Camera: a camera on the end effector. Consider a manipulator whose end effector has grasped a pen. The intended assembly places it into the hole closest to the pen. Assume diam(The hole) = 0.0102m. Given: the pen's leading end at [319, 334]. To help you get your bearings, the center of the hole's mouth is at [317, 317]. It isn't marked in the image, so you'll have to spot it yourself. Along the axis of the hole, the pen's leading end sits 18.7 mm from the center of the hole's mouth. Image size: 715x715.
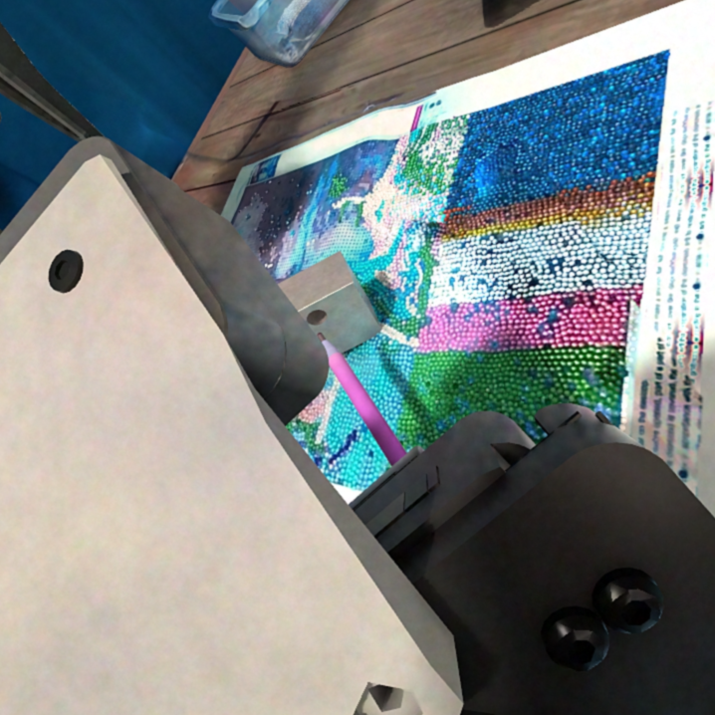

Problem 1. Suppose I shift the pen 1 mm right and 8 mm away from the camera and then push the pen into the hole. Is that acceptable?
Not yet. Tilt the pen's tail end 11.1° left, pivoting on its leading end. Then make that move, and slide it straight in.
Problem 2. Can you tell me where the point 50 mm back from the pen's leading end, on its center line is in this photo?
[371, 416]
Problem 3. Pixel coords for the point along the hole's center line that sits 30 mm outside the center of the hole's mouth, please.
[331, 362]
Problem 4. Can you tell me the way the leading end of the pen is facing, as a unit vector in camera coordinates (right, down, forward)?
[-0.50, -0.67, 0.55]
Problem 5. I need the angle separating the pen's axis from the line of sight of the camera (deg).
48.1°
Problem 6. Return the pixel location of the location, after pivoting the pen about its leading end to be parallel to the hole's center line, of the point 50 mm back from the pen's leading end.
[348, 426]
